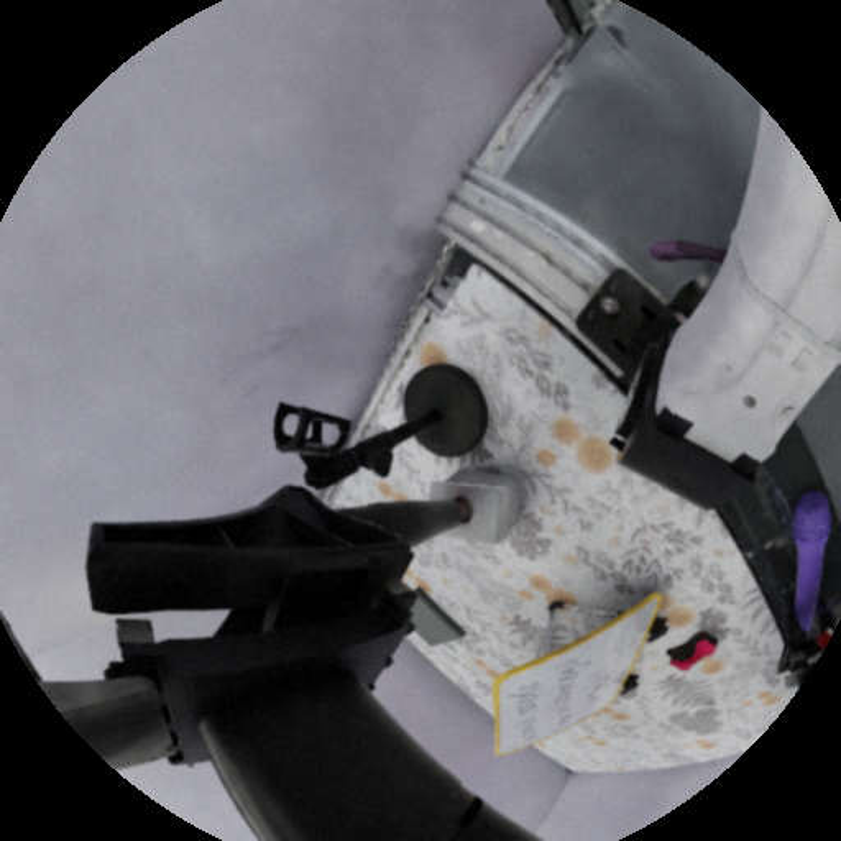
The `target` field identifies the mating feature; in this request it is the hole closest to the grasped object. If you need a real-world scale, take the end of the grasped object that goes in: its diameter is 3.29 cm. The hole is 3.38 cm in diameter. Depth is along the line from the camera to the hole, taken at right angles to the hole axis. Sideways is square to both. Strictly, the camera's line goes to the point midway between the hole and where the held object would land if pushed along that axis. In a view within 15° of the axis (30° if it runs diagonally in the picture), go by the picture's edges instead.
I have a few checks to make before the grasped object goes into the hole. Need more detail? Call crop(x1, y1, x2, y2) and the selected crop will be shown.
crop(360, 410, 530, 580)
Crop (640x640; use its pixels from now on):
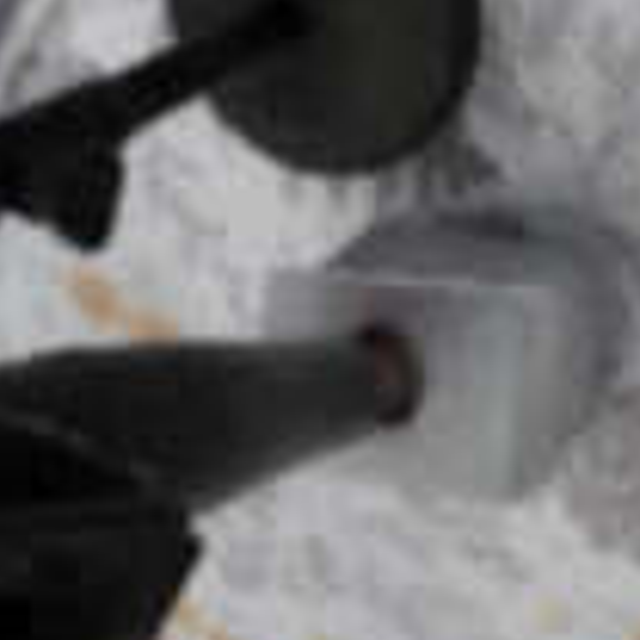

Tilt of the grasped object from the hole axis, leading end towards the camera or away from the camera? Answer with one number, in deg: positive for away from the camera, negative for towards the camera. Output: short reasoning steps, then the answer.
Leading end at [345, 388]
50 mm back along its center line: [257, 411]
If it were straight, that would be at [261, 411]
The difference has a component of 3.9 px away from the camera
At about 3.62 px/mm, that's 3.9 / 3.62 = 1.1 mm
Its back end leans asin(1.1 / 50) = 1° that way, so its leading end points towards the camera
=> -1

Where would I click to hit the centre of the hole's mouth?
[367, 379]

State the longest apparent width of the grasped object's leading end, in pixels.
95 px

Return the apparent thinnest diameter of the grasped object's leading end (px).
85 px

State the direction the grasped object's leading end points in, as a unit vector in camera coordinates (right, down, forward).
[0.51, 0.14, 0.85]

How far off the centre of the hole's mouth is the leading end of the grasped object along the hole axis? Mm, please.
Can't tell exactly at this size: roughly 0 to 32 mm. A closer look would help.

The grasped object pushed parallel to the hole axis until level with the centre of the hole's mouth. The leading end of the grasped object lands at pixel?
[348, 387]

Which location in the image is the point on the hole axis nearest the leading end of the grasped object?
[363, 380]
